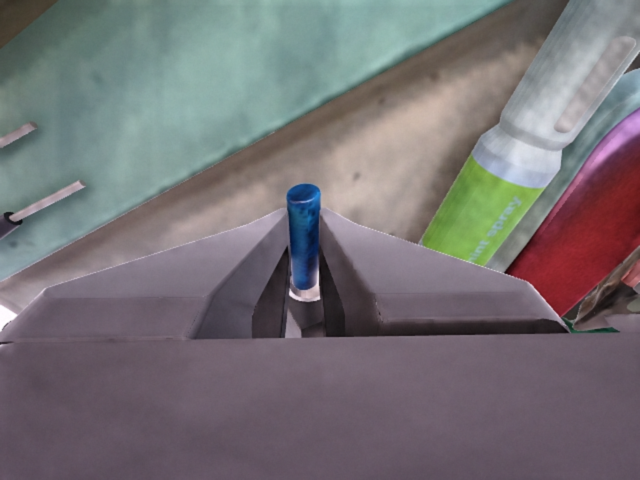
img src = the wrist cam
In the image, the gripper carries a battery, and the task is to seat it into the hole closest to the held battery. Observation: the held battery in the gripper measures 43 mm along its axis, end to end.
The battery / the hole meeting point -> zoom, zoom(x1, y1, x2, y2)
zoom(240, 170, 380, 310)
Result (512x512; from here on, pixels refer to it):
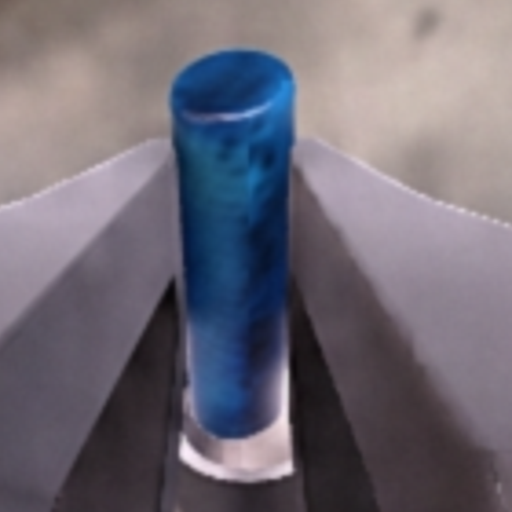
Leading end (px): (239, 406)
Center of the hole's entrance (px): (255, 416)
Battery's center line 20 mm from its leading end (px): (234, 277)
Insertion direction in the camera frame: [0.00, 0.82, 0.58]
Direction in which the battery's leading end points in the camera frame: [-0.01, 0.71, 0.70]
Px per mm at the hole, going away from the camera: 6.3
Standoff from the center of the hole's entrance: 2.0 mm
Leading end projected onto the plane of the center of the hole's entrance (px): (239, 420)
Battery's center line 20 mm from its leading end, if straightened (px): (234, 255)

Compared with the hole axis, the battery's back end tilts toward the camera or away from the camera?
Toward
